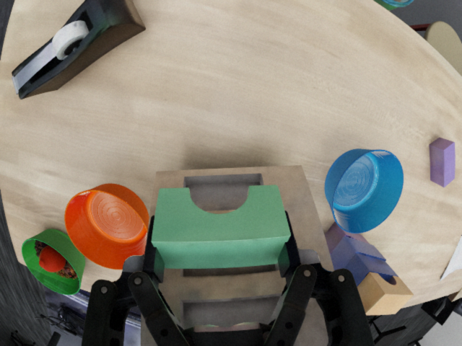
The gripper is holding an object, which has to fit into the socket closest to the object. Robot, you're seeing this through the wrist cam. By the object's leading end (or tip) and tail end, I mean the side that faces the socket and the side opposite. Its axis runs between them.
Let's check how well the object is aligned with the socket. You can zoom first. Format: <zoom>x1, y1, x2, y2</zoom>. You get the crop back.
<zoom>120, 116, 350, 346</zoom>
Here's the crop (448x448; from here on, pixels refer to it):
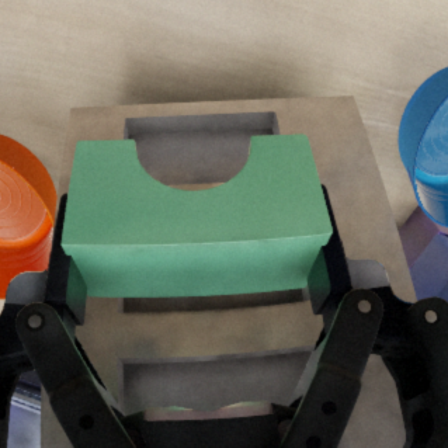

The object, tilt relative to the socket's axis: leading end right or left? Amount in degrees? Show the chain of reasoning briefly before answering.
Leading end at (195, 247)
30 mm back along its center line: (193, 200)
If it were straight, that would be at (194, 208)
The difference has a component of 0.3 px left
At about 3.34 px/mm, that's 0.3 / 3.34 = 0.1 mm
Its tail end leans asin(0.1 / 30) = 0° that way
So: 0°

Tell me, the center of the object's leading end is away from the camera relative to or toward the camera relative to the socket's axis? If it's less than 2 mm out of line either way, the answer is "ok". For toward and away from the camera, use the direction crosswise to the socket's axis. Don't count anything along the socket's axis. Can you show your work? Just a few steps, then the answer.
Leading end at (195, 247), socket at (211, 263)
Gap along the axis ≈ 24.2 mm
Pushed straight in, it lands at (196, 270)
Its miss has a component of 7.8 px toward the camera
Scale that way ≈ 2.27 px/mm
Offset = 7.8 / 2.27 = 3.4 mm
So: toward

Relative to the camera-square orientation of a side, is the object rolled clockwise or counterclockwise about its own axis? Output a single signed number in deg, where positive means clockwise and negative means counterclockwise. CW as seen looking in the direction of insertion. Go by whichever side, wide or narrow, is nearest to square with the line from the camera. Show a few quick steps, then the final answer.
Across its leading end, its midline runs from (92, 249) to (298, 240)
Square to the camera, that would run from (92, 248) to (299, 241)
So it's rolled about 0°
So: 0

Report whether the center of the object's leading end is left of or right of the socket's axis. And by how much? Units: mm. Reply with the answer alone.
left, 6.1 mm

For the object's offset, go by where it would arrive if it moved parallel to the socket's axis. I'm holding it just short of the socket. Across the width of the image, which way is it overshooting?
To the left.

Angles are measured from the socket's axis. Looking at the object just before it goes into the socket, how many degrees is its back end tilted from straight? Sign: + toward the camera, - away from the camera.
-5°

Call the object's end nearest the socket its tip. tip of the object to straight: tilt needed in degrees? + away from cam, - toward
+5°

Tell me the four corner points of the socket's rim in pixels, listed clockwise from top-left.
(119, 222), (296, 213), (312, 301), (117, 313)

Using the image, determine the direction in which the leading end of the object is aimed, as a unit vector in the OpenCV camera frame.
[-0.02, 0.71, 0.70]
